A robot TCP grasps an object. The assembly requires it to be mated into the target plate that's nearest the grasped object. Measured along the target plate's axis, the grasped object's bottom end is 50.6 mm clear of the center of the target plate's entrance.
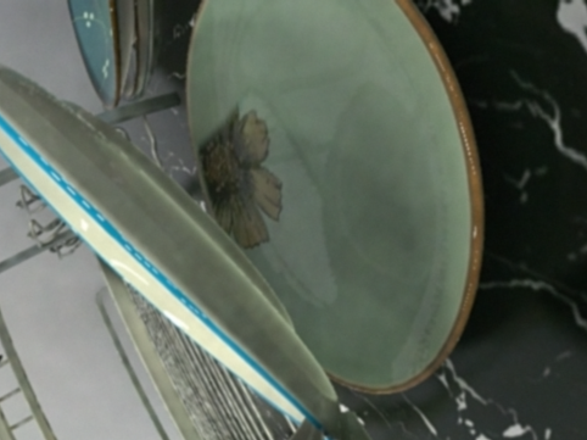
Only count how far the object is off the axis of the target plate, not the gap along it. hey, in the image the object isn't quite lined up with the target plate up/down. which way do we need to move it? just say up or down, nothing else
up

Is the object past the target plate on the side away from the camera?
Yes

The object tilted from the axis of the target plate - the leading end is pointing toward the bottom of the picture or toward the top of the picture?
up

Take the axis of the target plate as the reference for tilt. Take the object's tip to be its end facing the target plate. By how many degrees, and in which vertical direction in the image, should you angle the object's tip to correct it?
25° down

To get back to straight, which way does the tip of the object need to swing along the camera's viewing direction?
Away from the camera

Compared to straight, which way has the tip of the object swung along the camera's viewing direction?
Toward the camera
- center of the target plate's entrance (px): [279, 179]
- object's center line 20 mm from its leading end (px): [129, 266]
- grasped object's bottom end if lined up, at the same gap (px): [166, 218]
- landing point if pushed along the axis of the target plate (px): [273, 189]
